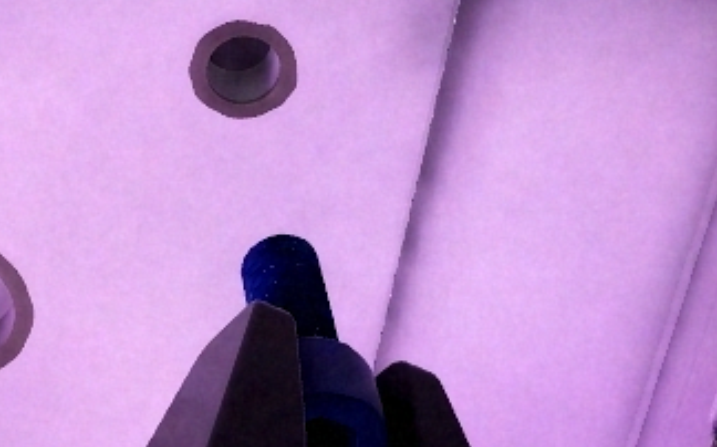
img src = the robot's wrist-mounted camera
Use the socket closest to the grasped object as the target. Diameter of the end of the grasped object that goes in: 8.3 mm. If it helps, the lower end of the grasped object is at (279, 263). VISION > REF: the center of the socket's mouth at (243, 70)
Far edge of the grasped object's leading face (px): (285, 295)
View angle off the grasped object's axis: 35°
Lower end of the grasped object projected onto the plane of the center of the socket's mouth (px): (254, 139)

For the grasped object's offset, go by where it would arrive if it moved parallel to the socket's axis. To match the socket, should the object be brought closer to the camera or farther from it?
Closer

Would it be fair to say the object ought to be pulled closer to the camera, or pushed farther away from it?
pulled

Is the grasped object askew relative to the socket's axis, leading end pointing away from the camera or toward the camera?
Toward
